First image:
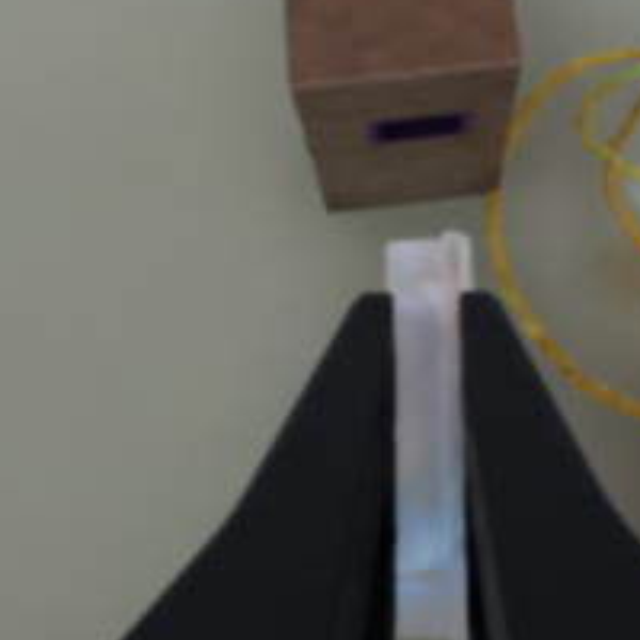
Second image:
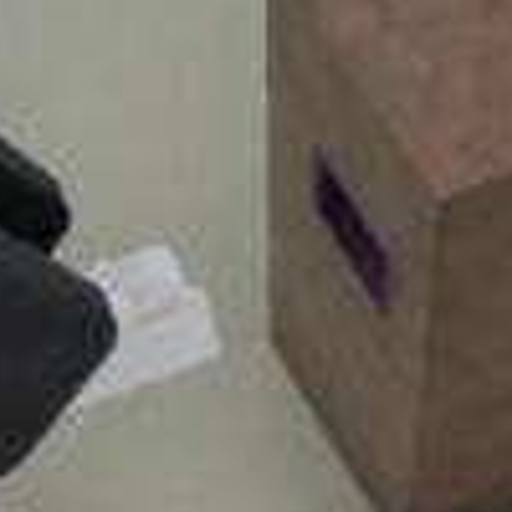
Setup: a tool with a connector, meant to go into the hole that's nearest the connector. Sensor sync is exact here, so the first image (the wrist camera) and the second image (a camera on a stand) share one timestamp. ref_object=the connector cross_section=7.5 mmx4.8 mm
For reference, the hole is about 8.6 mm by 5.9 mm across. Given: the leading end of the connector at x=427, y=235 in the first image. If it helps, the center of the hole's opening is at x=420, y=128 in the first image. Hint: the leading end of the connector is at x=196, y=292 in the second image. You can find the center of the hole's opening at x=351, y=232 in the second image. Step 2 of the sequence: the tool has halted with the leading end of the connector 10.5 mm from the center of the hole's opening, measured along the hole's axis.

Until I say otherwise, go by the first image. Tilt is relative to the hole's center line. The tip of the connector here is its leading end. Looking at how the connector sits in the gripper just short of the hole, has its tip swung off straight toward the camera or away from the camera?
Its tip has swung 4° toward the camera.
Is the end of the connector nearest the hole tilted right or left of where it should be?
right
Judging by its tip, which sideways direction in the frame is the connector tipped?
Right
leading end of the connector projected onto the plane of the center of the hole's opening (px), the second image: x=348, y=228
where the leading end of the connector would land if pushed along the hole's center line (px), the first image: x=416, y=129
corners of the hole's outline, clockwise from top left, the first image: x=377, y=123, x=462, y=114, x=461, y=132, x=379, y=141
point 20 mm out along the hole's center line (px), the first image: x=443, y=341
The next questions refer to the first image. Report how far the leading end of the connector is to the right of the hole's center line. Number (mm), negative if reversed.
-0.4
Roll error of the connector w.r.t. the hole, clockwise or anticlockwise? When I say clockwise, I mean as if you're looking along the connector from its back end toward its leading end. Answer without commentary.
anticlockwise
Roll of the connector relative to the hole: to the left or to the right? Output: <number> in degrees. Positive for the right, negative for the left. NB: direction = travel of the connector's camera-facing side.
-18
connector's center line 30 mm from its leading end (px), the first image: x=433, y=615
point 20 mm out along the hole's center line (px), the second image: x=59, y=356
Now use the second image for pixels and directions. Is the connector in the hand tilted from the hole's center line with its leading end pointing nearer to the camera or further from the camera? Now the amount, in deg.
nearer, 6°
